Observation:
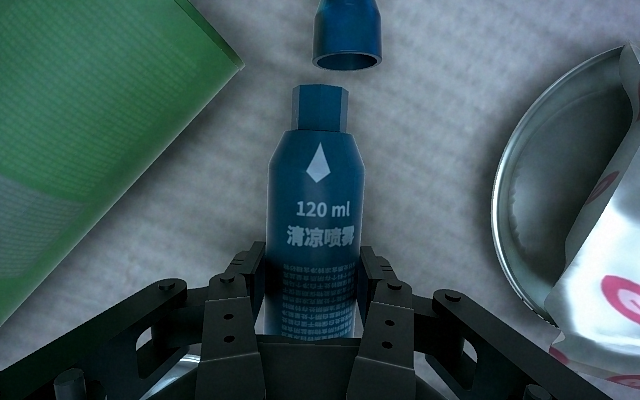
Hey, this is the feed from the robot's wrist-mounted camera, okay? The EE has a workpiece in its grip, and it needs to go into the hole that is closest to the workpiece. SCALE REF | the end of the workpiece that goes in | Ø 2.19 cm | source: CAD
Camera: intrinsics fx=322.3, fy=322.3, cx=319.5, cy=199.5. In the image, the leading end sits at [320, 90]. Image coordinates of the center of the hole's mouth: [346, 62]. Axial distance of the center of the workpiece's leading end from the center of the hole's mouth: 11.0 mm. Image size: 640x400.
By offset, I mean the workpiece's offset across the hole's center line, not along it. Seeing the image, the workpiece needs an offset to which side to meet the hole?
The right

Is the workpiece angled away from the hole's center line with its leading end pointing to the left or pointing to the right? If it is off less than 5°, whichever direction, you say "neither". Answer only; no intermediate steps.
neither
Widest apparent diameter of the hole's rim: 60 px
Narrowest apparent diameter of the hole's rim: 17 px
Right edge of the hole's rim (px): [376, 62]
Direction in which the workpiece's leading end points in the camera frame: [0.05, -0.99, -0.14]
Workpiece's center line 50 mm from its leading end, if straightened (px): [320, 207]
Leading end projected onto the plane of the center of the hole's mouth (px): [320, 62]
